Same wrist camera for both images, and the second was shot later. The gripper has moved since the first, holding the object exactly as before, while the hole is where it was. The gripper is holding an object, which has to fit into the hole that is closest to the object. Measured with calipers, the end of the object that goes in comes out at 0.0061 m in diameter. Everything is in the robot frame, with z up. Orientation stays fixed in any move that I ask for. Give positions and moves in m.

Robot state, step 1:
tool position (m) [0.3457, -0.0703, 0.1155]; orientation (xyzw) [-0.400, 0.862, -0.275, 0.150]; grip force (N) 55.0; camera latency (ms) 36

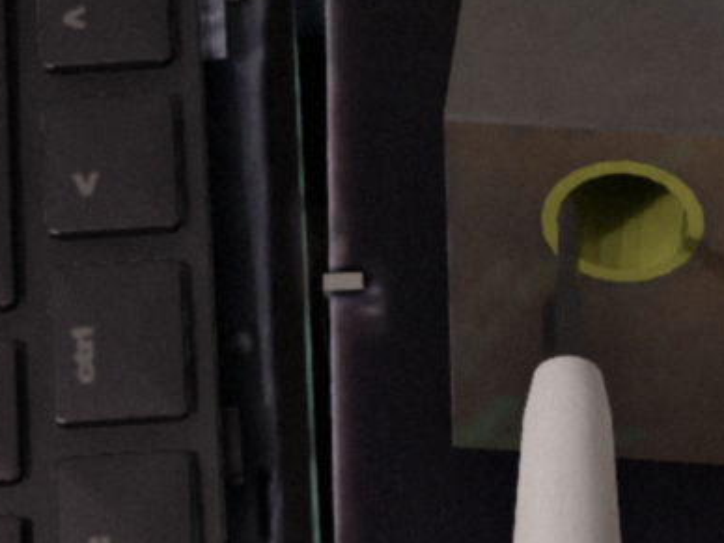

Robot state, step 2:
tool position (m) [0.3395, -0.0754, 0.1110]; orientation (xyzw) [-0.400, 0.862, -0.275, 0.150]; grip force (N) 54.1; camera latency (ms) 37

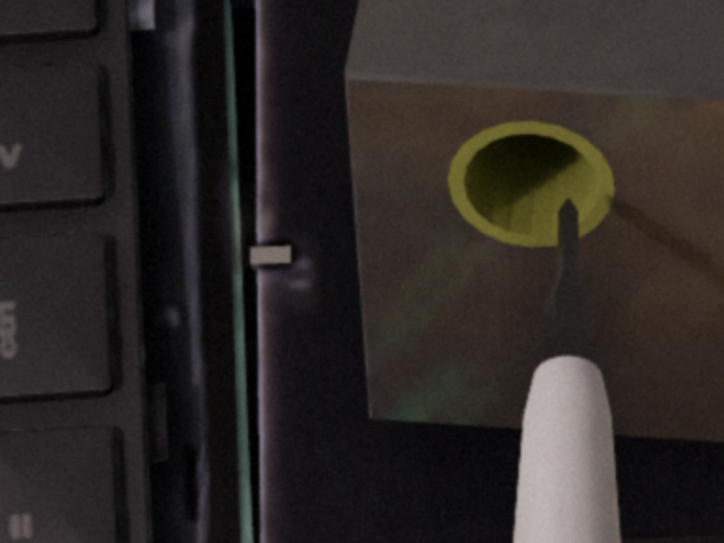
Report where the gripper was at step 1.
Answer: [0.3457, -0.0703, 0.1155]

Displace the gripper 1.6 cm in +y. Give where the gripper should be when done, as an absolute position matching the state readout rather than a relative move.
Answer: [0.3395, -0.0594, 0.1110]
